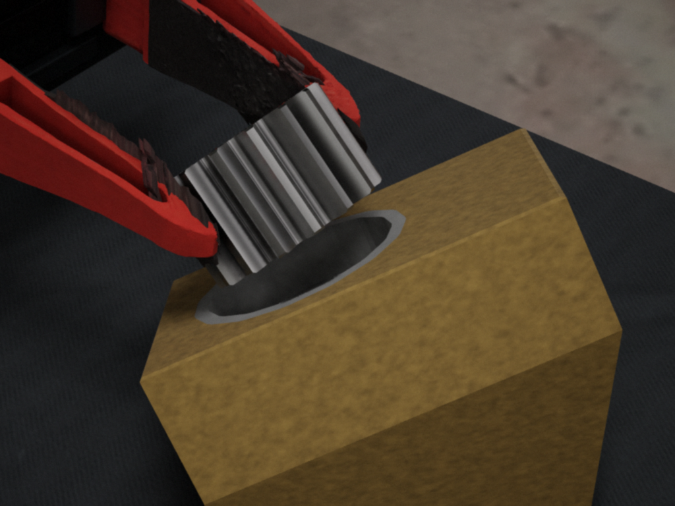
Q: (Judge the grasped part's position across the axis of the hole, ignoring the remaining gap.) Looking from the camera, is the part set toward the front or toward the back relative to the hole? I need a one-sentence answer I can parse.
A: It is set toward the front.
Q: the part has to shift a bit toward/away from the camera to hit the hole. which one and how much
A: away, 1.9 mm
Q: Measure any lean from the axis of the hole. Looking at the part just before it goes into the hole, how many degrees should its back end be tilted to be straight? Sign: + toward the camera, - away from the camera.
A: +9°
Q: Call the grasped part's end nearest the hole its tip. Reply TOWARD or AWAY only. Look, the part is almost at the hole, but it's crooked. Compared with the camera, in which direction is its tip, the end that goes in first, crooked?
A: TOWARD
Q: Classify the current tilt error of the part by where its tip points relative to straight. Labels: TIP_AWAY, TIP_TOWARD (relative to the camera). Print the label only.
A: TIP_TOWARD
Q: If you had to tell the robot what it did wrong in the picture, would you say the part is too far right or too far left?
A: I'd say it's too far right.
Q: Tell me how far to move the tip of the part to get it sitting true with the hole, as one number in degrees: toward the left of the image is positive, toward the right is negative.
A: 8°
